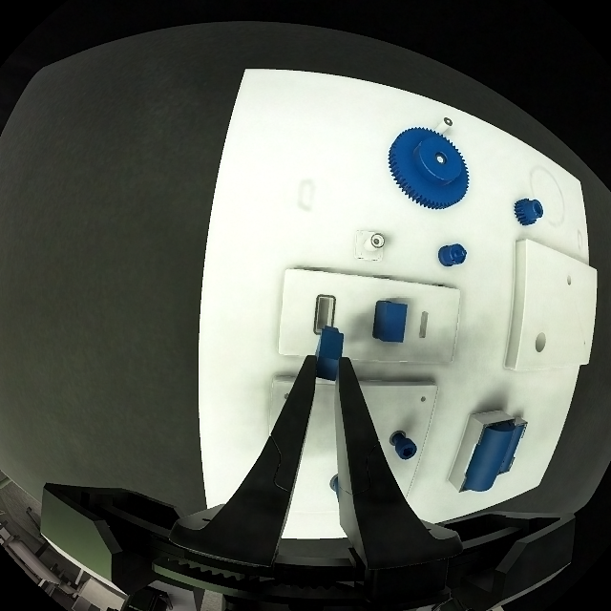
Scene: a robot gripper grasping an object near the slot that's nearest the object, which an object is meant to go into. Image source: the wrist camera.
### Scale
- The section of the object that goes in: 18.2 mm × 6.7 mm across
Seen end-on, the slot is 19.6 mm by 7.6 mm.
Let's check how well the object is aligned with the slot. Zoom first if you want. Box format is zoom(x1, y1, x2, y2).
zoom(250, 250, 380, 380)
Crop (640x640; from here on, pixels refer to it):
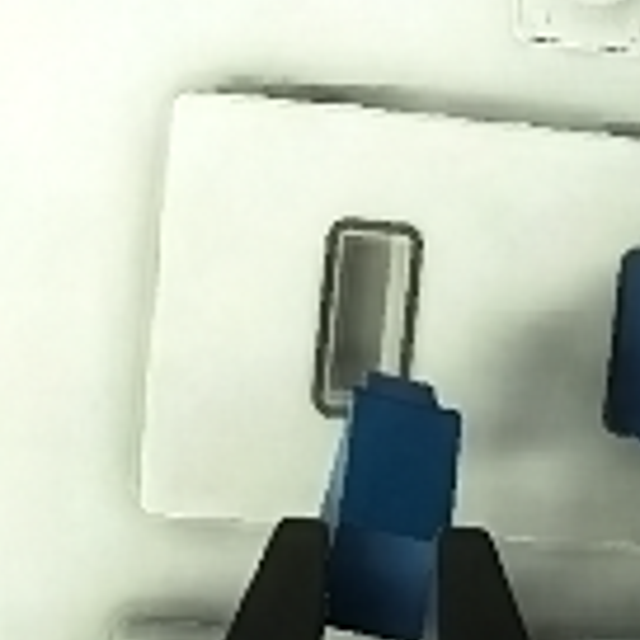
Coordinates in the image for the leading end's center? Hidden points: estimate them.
(377, 461)
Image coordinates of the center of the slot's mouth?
(367, 320)
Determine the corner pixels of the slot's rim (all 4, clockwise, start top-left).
(343, 233), (407, 239), (391, 406), (327, 401)
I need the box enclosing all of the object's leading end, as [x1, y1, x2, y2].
[322, 369, 435, 549]
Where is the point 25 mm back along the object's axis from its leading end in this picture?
(379, 581)
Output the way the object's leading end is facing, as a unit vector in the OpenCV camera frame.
[0.07, -0.25, 0.96]
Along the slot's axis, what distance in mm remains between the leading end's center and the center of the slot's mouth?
Hard to tell from nearly end-on: probably 15 to 32 mm. A look from the side would help.
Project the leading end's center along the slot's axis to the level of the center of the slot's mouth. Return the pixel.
(347, 421)
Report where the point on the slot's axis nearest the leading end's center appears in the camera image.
(401, 342)
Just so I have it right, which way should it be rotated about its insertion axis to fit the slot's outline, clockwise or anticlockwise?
Anticlockwise
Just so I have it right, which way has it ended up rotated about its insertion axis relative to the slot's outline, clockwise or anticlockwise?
Clockwise
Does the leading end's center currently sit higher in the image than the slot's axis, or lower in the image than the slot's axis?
Lower
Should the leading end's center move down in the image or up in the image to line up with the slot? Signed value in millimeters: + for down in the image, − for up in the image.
-12
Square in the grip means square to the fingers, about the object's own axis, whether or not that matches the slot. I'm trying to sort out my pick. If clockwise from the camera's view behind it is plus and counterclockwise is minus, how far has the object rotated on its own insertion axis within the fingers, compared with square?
10°
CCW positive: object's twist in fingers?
-10°
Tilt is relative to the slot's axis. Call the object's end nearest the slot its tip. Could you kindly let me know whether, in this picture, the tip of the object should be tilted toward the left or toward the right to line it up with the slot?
The tip should be tilted toward the left.
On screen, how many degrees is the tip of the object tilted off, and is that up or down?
12°, up
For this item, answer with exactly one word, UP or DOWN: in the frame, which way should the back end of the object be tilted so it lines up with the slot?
UP
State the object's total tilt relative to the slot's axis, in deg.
14°
